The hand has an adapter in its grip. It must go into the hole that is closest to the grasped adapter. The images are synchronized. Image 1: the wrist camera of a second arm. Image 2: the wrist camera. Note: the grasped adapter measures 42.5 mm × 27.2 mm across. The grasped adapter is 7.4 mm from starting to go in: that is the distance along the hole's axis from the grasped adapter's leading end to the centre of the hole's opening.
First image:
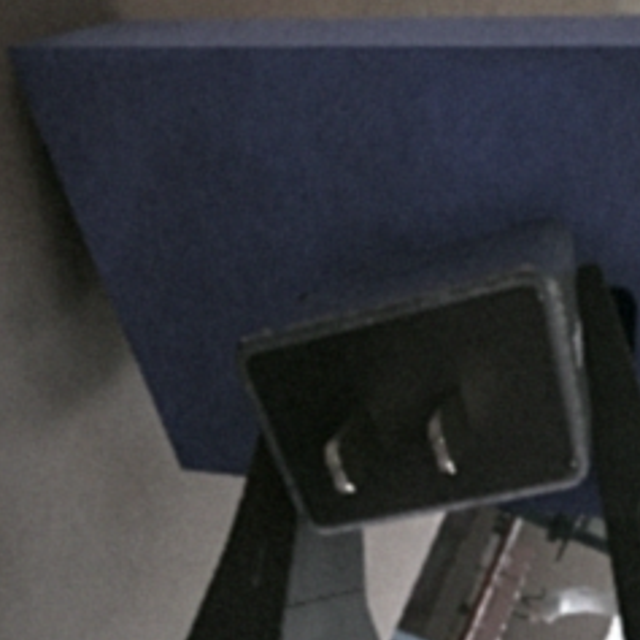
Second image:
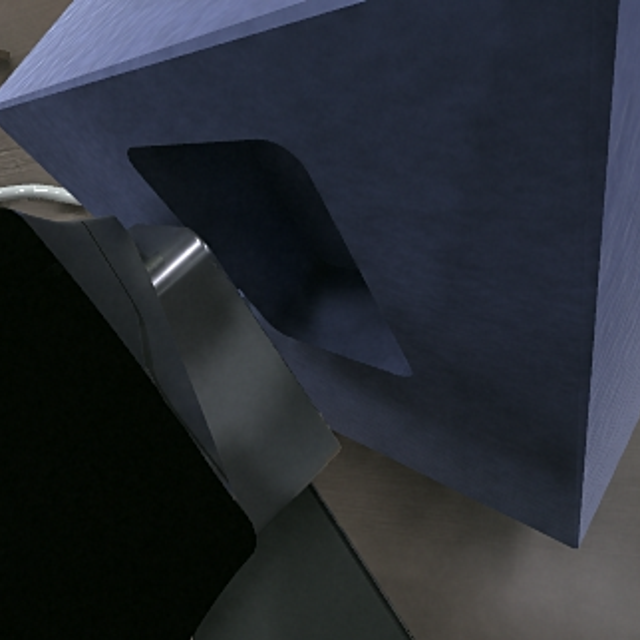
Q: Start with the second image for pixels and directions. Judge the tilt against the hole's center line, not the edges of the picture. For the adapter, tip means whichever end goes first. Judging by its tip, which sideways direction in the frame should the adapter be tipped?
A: Left
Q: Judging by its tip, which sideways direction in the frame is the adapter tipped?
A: Right
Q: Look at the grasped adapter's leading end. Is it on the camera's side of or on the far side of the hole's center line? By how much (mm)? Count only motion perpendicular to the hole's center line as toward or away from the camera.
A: Far side, 11.6 mm
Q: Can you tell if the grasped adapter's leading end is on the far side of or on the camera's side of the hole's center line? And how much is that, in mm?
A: Far side, 11.6 mm
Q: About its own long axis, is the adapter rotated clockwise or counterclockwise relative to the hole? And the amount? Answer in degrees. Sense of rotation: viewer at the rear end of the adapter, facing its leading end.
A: Counterclockwise, 13°
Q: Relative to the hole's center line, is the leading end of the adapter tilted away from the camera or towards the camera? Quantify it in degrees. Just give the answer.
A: Away, 1°
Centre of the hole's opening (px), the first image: (523, 359)
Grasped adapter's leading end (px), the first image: (468, 327)
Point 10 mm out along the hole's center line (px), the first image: (510, 382)
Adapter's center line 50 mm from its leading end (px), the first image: (417, 413)
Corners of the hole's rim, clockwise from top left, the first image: (408, 274), (638, 287), (629, 437), (429, 418)
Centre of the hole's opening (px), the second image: (280, 275)
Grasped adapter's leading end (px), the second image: (239, 335)
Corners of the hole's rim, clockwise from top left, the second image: (116, 148), (289, 137), (418, 382), (277, 333)
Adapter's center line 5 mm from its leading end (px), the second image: (216, 357)
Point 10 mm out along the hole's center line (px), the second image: (241, 336)
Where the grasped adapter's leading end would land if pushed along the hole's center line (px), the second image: (264, 297)
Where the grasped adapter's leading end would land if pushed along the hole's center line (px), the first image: (480, 311)
